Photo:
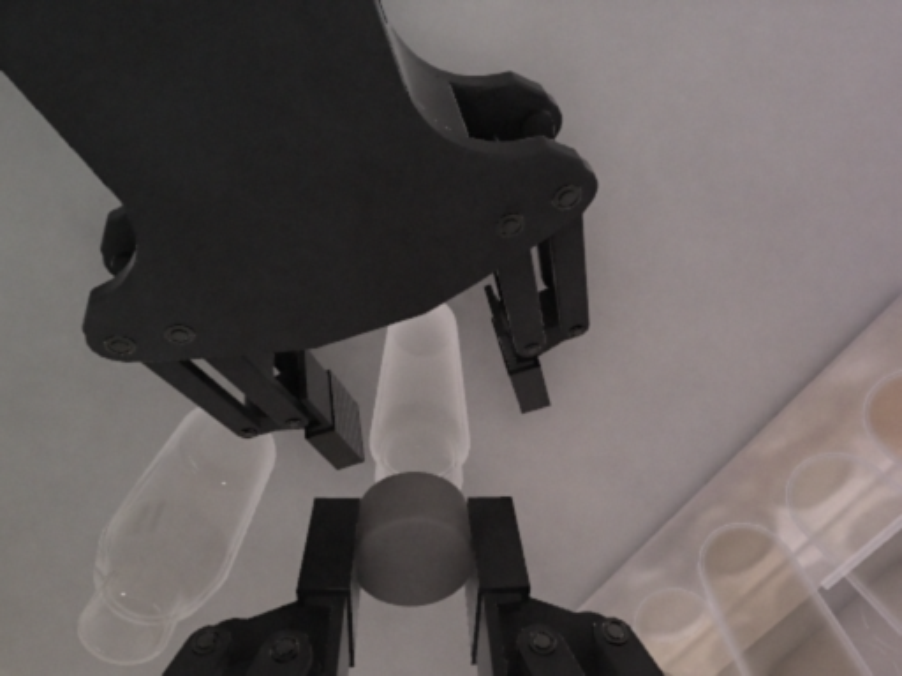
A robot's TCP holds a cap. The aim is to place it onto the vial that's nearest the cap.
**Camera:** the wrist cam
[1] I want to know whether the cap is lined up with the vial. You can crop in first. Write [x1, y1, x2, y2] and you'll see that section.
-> [310, 390, 510, 590]
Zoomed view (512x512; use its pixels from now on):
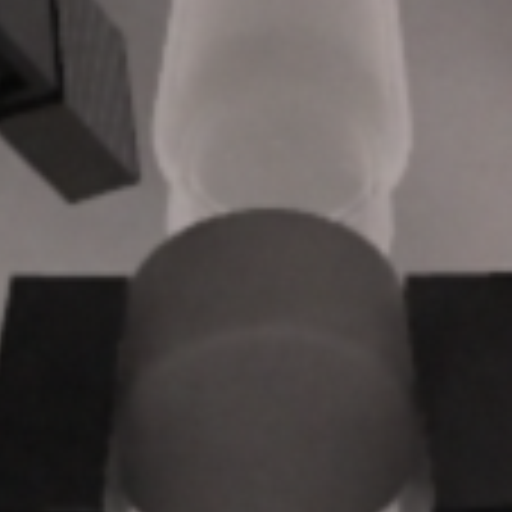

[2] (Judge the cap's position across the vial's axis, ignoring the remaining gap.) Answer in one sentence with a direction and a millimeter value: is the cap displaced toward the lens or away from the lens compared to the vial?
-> It is displaced 4.7 mm away from the lens.

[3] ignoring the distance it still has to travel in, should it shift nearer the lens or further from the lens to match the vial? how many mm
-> nearer the lens, 4.7 mm

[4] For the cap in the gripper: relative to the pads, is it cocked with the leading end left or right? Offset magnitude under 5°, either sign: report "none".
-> none

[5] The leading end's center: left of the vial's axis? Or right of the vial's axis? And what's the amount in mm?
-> left, 1.0 mm

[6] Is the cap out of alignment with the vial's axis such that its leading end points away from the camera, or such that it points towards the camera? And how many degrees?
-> towards, 3.5°

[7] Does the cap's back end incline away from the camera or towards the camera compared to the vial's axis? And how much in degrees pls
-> away, 3.5°
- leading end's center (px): (264, 316)
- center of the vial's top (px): (280, 238)
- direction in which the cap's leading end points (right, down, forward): [-0.05, -0.45, 0.89]
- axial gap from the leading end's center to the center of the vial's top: 2.7 mm
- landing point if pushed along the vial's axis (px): (264, 292)
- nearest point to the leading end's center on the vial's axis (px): (280, 262)
